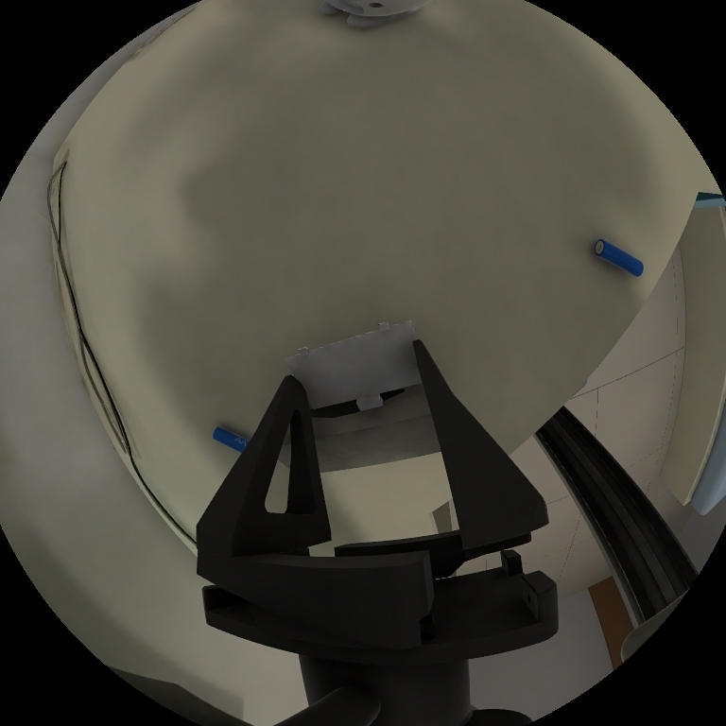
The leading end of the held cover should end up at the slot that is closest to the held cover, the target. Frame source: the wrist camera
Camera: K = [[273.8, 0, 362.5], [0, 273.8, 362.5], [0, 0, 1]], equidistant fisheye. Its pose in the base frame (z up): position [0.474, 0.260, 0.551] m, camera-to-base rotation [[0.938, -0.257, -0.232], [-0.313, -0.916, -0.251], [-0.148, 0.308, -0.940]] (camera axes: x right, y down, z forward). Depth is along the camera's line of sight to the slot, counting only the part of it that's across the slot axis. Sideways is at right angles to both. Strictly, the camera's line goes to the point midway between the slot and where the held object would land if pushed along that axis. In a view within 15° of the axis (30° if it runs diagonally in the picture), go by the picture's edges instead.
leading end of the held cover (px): (371, 405)
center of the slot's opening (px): (345, 407)
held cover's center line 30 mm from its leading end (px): (348, 353)
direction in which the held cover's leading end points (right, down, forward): [0.34, 0.80, 0.49]
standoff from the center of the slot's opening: 4.4 mm
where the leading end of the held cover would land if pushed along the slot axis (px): (374, 410)

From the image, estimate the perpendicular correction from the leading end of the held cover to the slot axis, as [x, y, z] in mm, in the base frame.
[-15.8, 2.8, -6.0]

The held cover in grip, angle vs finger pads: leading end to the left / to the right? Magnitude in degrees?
right, 1°

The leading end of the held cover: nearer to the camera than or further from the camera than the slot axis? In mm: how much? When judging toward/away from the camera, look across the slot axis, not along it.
nearer, 12.6 mm

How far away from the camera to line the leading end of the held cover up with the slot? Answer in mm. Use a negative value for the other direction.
12.6

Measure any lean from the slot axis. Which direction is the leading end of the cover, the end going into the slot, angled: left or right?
left

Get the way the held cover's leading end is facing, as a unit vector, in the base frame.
[0.00, -0.97, -0.26]

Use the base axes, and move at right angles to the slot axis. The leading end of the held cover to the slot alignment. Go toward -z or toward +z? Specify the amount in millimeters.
-z, 6.0 mm

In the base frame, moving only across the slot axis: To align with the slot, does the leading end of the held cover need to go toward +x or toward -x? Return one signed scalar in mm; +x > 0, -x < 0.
-15.8

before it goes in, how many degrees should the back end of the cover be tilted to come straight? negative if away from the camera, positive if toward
+9°

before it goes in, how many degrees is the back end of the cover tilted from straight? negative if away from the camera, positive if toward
-9°
